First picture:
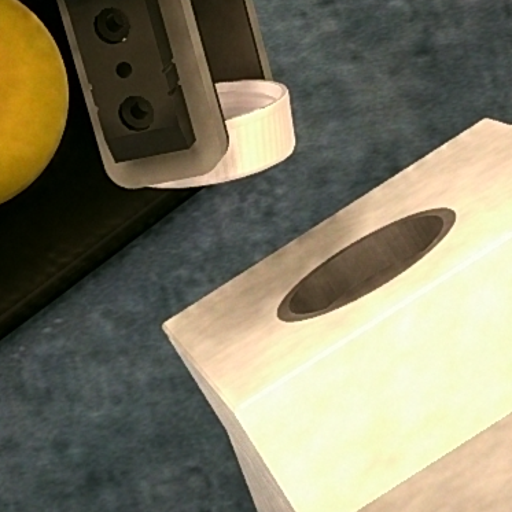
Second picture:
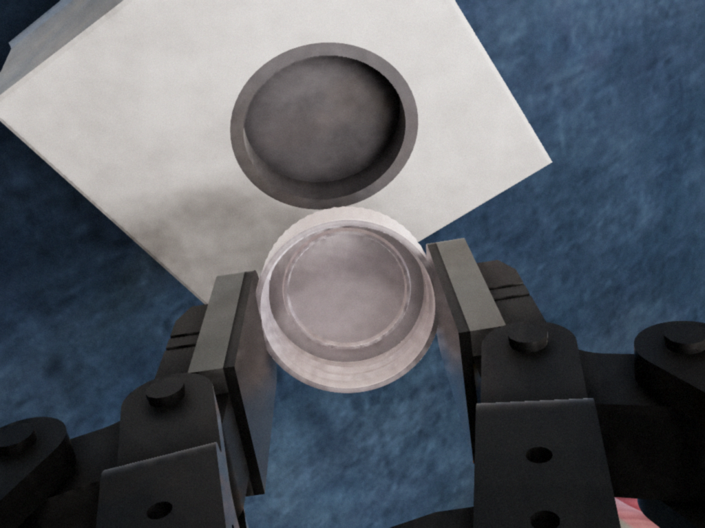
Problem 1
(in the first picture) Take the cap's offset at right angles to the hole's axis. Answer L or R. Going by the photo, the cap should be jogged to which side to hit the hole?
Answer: R

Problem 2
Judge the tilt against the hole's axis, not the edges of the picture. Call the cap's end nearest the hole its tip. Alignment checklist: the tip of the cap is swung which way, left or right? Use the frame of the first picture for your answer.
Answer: left

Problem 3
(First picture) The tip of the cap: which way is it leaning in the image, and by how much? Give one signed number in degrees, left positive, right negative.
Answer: 20.4°

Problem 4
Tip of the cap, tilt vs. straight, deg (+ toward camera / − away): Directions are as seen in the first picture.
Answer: -4.9°

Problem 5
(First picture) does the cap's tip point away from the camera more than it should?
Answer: yes

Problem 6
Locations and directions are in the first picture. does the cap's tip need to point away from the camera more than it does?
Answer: no

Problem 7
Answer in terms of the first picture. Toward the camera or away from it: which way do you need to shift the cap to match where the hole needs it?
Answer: Toward
